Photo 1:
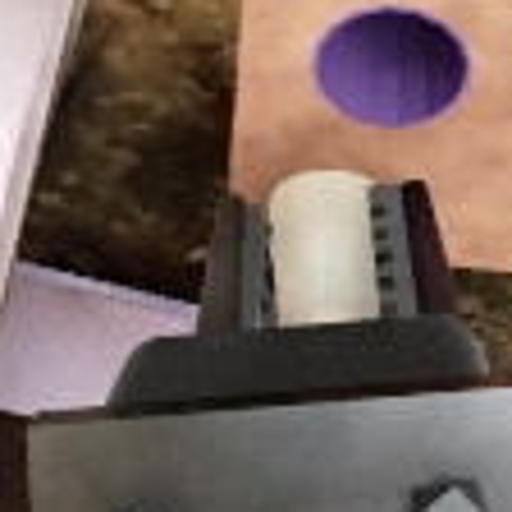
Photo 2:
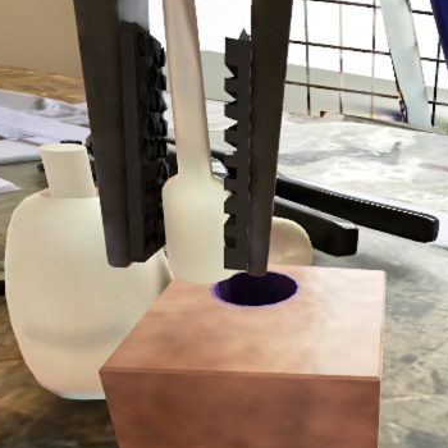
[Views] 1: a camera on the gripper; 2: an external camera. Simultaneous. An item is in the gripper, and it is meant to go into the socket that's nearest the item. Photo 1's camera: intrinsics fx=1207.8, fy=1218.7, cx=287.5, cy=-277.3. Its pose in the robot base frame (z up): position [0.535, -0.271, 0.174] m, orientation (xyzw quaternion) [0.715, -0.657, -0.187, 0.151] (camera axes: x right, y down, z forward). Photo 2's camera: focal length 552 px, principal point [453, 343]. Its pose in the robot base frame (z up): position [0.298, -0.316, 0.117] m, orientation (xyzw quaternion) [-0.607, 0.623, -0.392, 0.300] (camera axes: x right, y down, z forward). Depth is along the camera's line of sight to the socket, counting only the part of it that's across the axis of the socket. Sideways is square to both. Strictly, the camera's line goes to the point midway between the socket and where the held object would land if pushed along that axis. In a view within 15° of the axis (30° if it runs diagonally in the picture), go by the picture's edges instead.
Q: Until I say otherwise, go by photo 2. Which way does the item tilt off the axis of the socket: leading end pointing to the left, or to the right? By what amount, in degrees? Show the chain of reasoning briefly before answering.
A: Leading end at [205, 262]
30 mm back along its center line: [191, 126]
If it were straight, that would be at [184, 112]
The difference has a component of 7.4 px to the right
At about 6.07 px/mm, that's 7.4 / 6.07 = 1.2 mm
Its tail end leans asin(1.2 / 30) = 2° that way, so its leading end points to the left
Answer: 2° left

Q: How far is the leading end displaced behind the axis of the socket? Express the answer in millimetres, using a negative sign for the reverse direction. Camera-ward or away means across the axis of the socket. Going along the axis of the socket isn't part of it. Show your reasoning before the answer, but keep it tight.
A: Photo 2: leading end at [205, 262], socket at [256, 287]
Photo 1: leading end at [325, 198], socket at [391, 68]
Let g be the gap along the axis, d the offset away from photo 2's camera, and s the offset to the right in photo 2
s ≈ -10.3 mm
In photo 2 it looks 5.9 mm out along the axis: 0.9 g + 0.44 d + 0.02 s = 5.9
In photo 1 it looks 15.9 mm out along the axis: 0.68 g - 0.72 d - 0.12 s = 15.9
Solving: g = 11.5 mm, d = -9.5 mm
Answer: -9.5

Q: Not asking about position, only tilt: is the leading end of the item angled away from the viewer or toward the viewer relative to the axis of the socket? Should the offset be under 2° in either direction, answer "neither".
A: away

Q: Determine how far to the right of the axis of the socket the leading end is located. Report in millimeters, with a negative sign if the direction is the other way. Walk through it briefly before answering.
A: Leading end at [205, 262], socket at [256, 287]
Gap along the axis ≈ 11.4 mm
Pushed straight in, it lands at [211, 309]
Its miss has a component of 47.3 px to the left
Scale that way ≈ 4.57 px/mm
Offset = 47.3 / 4.57 = 10.4 mm
Answer: -10.4

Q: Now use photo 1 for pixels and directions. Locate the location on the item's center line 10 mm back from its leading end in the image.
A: [329, 277]

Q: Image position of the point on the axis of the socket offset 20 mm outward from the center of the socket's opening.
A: [393, 192]

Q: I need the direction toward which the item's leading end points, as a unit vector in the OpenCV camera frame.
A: [-0.03, -0.66, 0.75]

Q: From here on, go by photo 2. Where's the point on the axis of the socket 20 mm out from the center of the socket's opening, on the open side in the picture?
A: [249, 207]

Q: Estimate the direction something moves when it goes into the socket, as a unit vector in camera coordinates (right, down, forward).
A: [-0.10, 0.85, 0.51]

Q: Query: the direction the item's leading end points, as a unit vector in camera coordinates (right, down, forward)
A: [-0.23, 0.70, 0.68]

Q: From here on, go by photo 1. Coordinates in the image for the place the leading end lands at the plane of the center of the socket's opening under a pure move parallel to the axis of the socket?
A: [328, 130]

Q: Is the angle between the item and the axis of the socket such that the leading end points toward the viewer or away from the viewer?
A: toward

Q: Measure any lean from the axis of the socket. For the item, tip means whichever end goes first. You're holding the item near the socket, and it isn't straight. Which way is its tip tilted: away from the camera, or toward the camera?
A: toward
